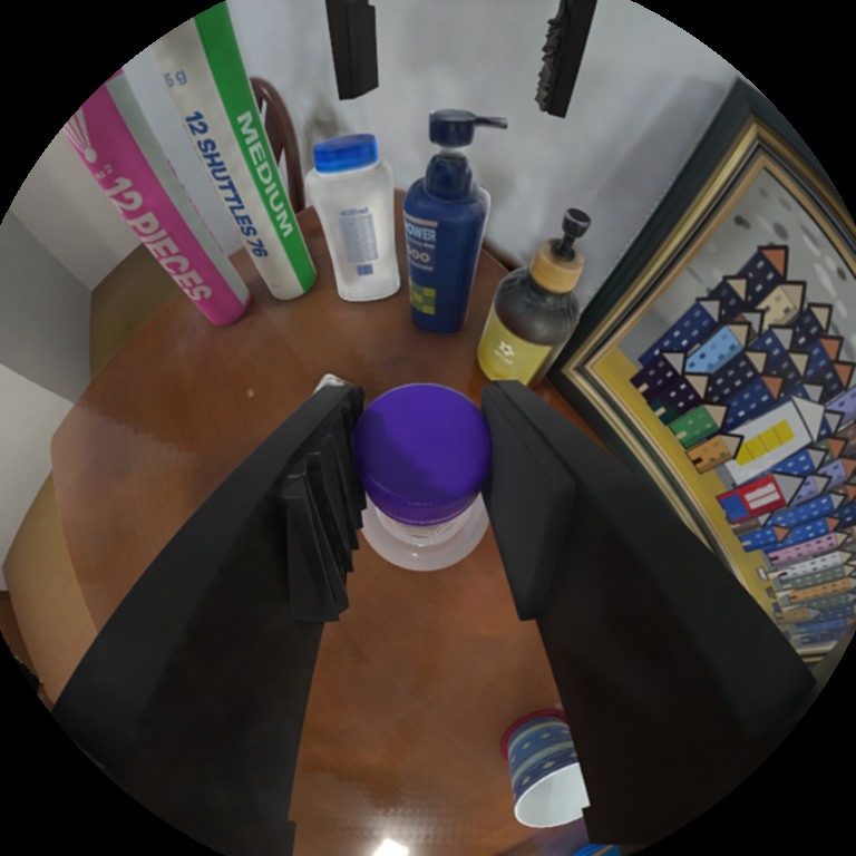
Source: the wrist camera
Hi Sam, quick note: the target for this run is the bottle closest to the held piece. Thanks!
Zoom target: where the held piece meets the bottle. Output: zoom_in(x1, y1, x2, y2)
zoom_in(310, 380, 500, 570)
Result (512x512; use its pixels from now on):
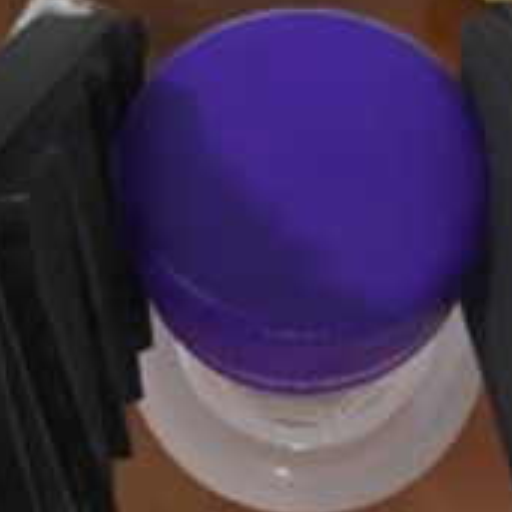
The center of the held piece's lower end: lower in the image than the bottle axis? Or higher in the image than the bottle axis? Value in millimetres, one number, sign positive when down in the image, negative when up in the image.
-5.1
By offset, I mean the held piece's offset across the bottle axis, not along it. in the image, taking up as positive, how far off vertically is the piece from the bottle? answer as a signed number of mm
+5.1 mm
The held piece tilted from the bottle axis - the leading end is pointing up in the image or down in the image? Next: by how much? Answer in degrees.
16° down
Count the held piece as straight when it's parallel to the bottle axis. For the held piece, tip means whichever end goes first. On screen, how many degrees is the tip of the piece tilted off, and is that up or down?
16°, down
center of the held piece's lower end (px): (303, 241)
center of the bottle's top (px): (301, 301)
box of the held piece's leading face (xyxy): [144, 106, 463, 399]
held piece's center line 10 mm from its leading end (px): (303, 190)
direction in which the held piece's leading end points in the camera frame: [-0.01, 0.53, 0.85]
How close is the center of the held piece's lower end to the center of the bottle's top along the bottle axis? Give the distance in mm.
Unclear from nearly end-on: about 3 to 14 mm. A look from the side would settle it.
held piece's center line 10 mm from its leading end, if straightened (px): (302, 222)
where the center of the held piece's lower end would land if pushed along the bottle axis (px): (304, 249)
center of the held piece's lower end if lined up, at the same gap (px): (300, 296)
